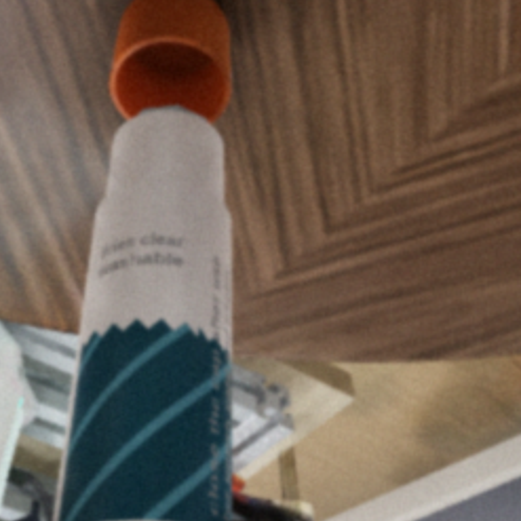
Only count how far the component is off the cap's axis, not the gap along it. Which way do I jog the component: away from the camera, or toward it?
toward

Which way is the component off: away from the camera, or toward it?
away

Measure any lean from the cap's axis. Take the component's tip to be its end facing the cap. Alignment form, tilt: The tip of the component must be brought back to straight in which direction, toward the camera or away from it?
The tip must be brought back 8° away from the camera.
